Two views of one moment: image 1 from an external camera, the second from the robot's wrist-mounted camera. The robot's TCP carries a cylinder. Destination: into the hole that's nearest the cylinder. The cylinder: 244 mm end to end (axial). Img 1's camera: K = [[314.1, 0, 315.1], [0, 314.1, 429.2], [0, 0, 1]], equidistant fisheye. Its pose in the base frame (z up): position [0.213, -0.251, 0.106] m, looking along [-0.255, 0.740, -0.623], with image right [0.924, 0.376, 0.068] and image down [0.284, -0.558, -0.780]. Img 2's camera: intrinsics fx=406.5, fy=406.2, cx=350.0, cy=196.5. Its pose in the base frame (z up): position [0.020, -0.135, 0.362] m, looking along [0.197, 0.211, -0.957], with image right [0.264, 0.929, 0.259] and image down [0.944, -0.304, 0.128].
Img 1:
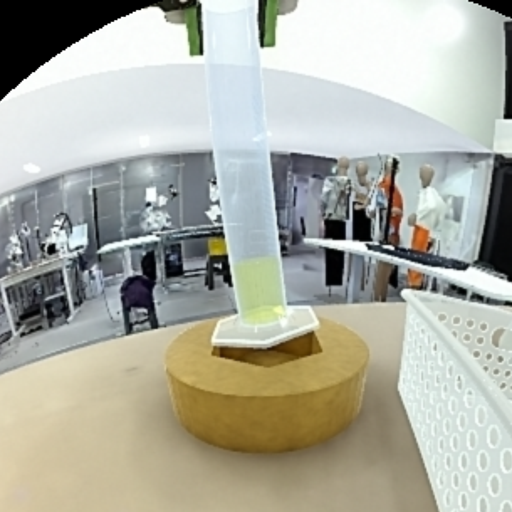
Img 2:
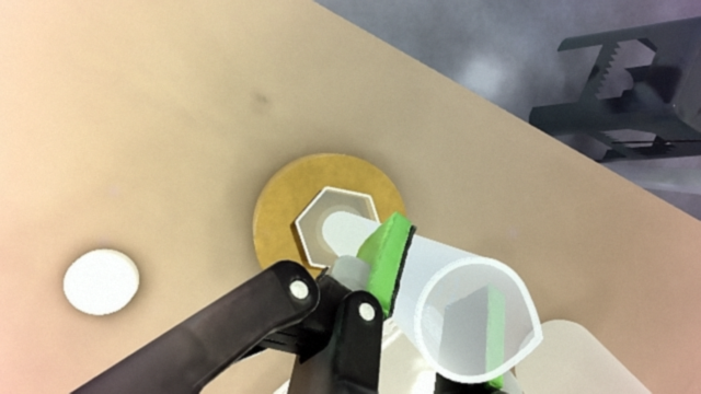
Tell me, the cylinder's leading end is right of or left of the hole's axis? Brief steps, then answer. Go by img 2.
Leading end at [340, 229], hole at [334, 233]
Gap along the axis ≈ 8.2 mm
Pushed straight in, it lands at [338, 227]
Its miss has a component of 3.5 px right
Scale that way ≈ 1.12 px/mm
Offset = 3.5 / 1.12 = 3.1 mm
Final answer: right
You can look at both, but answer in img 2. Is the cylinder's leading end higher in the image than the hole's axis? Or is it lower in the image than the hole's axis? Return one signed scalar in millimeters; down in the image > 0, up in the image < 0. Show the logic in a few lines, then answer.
Leading end at [340, 229], hole at [334, 233]
Gap along the axis ≈ 8.2 mm
Pushed straight in, it lands at [338, 227]
Its miss has a component of 5.1 px up in the image
Scale that way ≈ 1.13 px/mm
Offset = 5.1 / 1.13 = 4.5 mm
Final answer: -4.5
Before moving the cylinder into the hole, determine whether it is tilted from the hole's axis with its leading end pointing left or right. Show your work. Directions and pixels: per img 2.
Leading end at [340, 229]
50 mm back along its center line: [350, 236]
If it were straight, that would be at [356, 243]
The difference has a component of 6.1 px left
At about 1.32 px/mm, that's 6.1 / 1.32 = 4.6 mm
Its tail end leans asin(4.6 / 50) = 5° that way, so its leading end points right
Final answer: right
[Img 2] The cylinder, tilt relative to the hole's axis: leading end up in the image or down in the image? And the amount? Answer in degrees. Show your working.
Leading end at [340, 229]
50 mm back along its center line: [350, 236]
If it were straight, that would be at [356, 243]
The difference has a component of 7.5 px up in the image
At about 1.34 px/mm, that's 7.5 / 1.34 = 5.6 mm
Its tail end leans asin(5.6 / 50) = 6° that way, so its leading end points down in the image
Final answer: down, 6°
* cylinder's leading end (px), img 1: [265, 326]
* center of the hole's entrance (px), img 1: [266, 340]
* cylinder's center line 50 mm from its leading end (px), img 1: [254, 253]
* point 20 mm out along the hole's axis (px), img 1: [266, 311]
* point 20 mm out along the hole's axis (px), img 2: [340, 238]
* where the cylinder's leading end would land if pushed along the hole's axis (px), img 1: [265, 337]
